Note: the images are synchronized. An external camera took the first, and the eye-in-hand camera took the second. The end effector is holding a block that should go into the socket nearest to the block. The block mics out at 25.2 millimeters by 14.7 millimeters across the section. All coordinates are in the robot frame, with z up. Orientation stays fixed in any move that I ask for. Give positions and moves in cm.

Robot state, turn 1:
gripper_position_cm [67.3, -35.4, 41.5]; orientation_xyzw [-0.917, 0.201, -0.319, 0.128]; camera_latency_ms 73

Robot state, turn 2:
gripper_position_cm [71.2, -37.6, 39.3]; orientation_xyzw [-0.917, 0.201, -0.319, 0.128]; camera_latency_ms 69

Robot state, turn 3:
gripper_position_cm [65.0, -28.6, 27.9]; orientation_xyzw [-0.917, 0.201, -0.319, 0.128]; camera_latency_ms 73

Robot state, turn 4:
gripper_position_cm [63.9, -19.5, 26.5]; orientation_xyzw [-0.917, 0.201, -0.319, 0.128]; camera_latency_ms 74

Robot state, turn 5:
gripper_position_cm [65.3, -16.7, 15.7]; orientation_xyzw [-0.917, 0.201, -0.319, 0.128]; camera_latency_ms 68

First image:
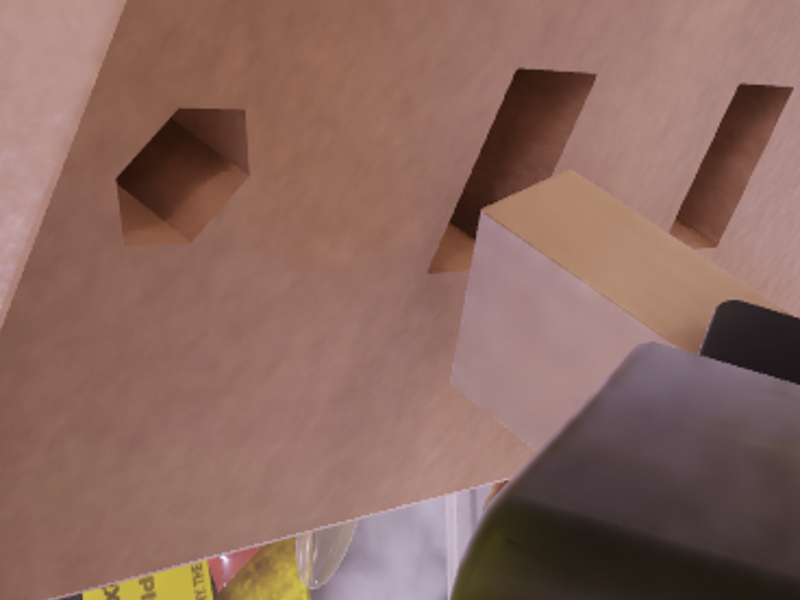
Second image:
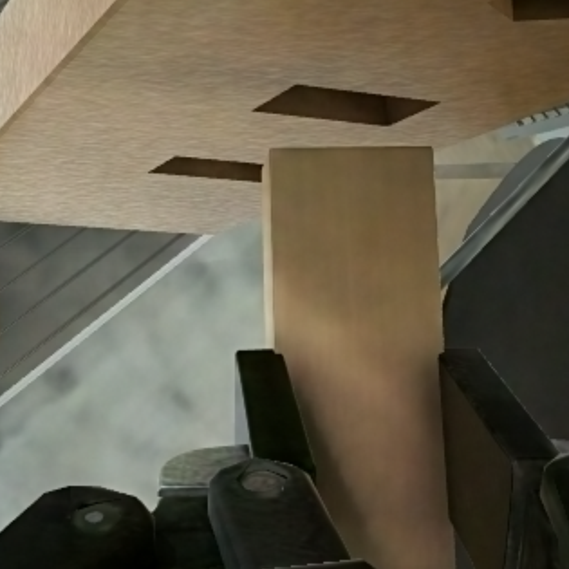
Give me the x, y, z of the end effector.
[65.3, -16.7, 15.7]

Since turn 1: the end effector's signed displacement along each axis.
[-2.0, 18.7, -25.8]

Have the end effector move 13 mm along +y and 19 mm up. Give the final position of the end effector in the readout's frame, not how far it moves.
[65.3, -15.4, 17.6]
